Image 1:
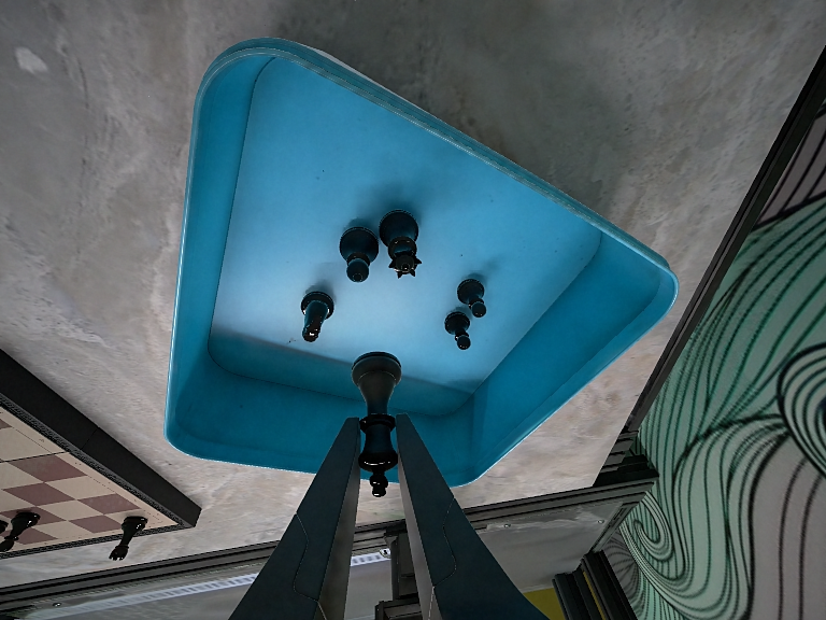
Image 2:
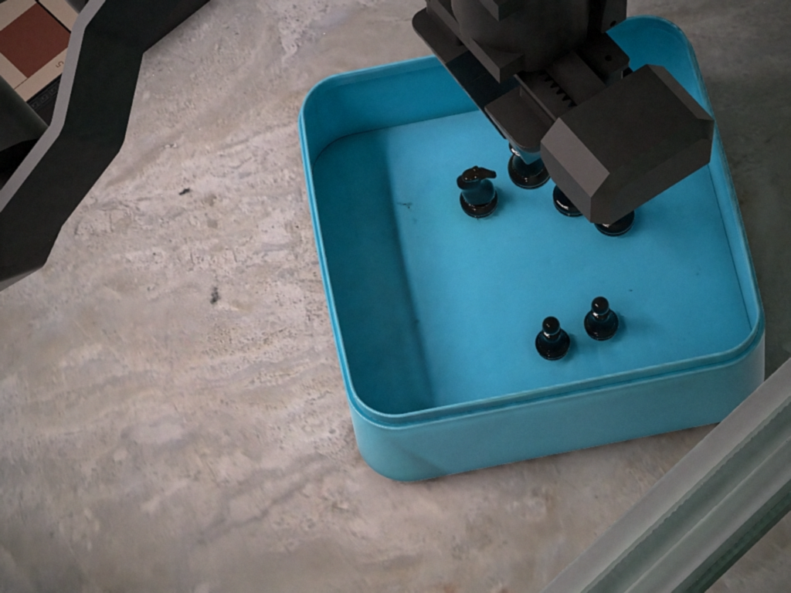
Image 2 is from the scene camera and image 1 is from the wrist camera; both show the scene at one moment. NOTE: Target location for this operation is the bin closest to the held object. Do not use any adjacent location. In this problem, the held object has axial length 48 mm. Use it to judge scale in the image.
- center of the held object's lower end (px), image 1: x=376, y=366
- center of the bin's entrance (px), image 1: x=404, y=379
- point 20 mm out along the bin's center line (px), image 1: x=409, y=418
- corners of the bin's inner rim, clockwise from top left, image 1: x=207, y=2, x=700, y=285, x=463, y=491, x=162, y=455
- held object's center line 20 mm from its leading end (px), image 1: x=377, y=411
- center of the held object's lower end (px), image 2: x=531, y=170
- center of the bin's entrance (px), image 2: x=523, y=208
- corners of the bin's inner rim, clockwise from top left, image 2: x=294, y=83, x=680, y=8, x=770, y=342, x=355, y=423
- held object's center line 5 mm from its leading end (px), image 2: x=529, y=165
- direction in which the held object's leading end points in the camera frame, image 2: [0.17, 0.43, 0.88]
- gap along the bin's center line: 3.5 mm
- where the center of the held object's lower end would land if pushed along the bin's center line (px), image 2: x=531, y=174
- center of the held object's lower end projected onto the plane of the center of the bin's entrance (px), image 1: x=376, y=360
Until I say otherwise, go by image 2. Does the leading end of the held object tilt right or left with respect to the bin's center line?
right
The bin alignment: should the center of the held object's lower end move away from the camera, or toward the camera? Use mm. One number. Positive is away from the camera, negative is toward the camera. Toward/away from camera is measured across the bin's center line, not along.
-16.9
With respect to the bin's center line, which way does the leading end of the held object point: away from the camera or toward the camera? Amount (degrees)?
2° away
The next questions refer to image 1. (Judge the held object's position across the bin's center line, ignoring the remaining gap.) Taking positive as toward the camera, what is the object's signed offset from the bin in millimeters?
+13.3 mm
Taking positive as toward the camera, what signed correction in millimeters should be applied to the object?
-13.3 mm
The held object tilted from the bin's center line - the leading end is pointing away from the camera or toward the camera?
toward
